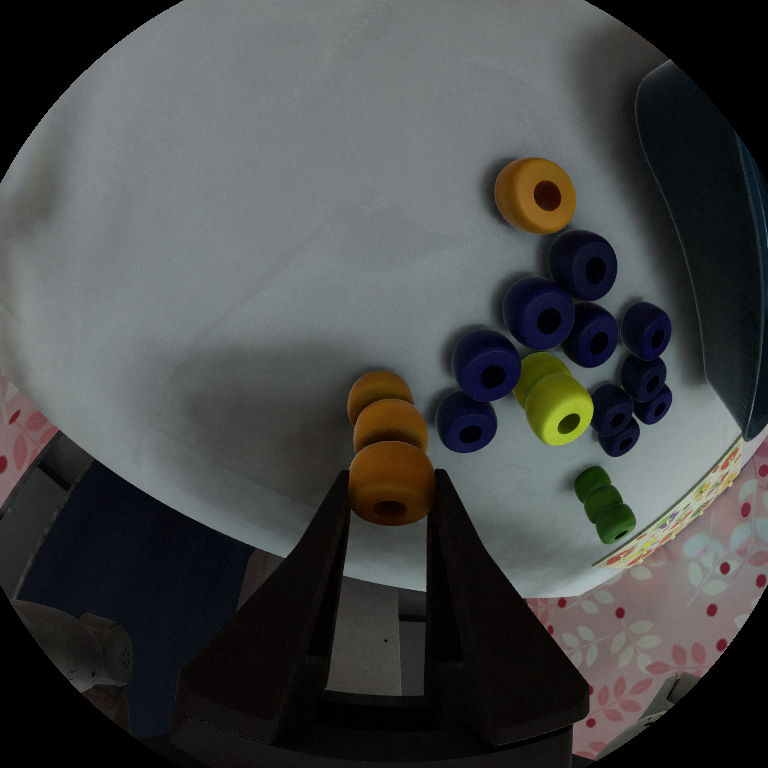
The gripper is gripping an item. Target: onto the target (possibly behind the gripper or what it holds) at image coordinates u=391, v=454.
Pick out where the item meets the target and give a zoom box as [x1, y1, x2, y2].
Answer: [300, 400, 450, 550]
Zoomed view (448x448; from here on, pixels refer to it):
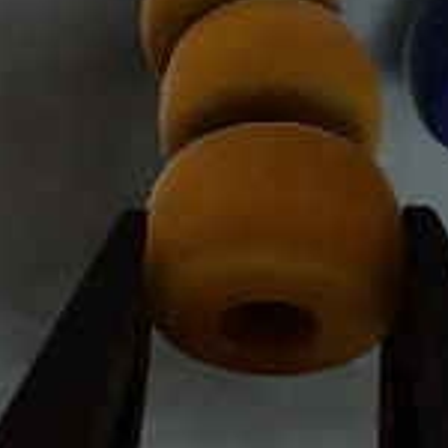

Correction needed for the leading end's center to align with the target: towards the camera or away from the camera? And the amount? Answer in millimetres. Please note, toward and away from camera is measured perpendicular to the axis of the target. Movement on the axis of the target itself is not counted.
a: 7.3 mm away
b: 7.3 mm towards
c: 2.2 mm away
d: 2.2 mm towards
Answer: c

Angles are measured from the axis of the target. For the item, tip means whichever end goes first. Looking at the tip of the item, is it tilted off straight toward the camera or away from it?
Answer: Toward

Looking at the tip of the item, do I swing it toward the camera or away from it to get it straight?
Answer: Away

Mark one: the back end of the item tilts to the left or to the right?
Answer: left

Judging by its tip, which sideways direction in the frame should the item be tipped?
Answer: Left

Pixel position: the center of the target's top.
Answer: (273, 163)

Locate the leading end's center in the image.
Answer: (276, 189)

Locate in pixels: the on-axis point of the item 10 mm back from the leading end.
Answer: (272, 260)

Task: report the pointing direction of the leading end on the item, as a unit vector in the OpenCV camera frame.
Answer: [0.06, -0.59, 0.80]

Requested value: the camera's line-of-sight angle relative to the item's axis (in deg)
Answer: 51.6

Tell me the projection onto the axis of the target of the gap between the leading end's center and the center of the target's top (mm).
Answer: 6.3

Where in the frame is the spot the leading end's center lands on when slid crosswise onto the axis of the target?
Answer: (275, 201)

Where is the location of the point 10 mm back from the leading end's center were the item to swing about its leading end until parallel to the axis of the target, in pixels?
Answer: (279, 257)

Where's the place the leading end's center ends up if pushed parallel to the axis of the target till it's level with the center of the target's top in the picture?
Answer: (274, 150)
